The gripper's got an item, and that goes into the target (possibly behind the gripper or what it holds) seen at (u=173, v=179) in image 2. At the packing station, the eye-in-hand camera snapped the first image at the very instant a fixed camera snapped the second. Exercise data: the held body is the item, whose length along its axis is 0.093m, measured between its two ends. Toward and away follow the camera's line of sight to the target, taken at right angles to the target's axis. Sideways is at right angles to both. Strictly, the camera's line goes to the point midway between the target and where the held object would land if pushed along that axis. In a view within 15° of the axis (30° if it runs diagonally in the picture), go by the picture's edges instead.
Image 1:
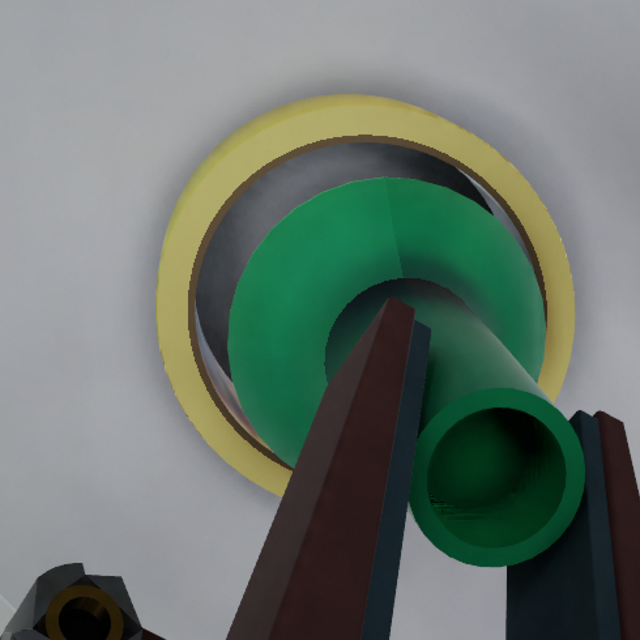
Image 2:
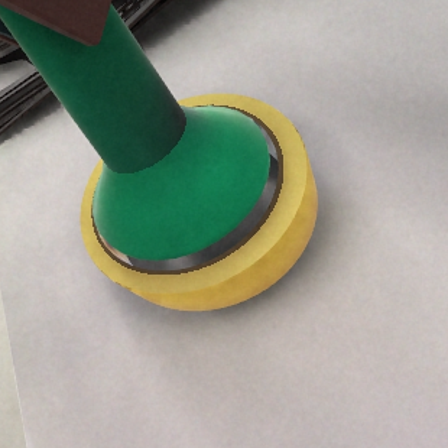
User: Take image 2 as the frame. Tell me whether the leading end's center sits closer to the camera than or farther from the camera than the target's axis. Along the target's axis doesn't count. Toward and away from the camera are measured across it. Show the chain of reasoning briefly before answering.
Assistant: Image 2: leading end at (171,178), target at (173,179)
Image 1: leading end at (387,335), target at (372,312)
Let g be the gap along the axis, d the offset away from image 2's camera, and s the offset to the right in image 2
s ≈ -0.2 mm
In image 2 it looks 0.7 mm out along the axis: 0.7 g + 0.71 d = 0.7
In image 1 it looks 5.8 mm out along the axis: 0.26 g - 0.95 d - 0.18 s = 5.8
Solving: g = 5.6 mm, d = -4.5 mm
Answer: Closer

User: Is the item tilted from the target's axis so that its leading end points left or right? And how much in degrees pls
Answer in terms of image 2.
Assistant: Left, 2 degrees

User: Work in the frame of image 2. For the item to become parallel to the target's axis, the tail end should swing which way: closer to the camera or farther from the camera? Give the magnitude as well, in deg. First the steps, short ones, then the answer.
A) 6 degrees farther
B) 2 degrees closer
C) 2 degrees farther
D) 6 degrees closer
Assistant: Leading end at (171,178)
50 mm back along its center line: (100,80)
If it were straight, that would be at (97,86)
The difference has a component of 2.2 px farther from the camera
At about 1.52 px/mm, that's 2.2 / 1.52 = 1.4 mm
Its tail end leans asin(1.4 / 50) = 2° that way, so its leading end points closer to the camera
Answer: B

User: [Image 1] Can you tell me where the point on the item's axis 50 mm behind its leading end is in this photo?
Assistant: (430,397)

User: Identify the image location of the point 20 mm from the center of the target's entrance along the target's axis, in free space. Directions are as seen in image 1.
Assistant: (384,335)

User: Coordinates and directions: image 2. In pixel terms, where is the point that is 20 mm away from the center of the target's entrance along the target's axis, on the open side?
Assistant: (149,149)

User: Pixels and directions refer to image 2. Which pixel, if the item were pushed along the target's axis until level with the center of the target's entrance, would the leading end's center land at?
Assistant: (177,186)

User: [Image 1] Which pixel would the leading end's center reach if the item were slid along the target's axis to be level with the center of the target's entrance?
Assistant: (384,328)
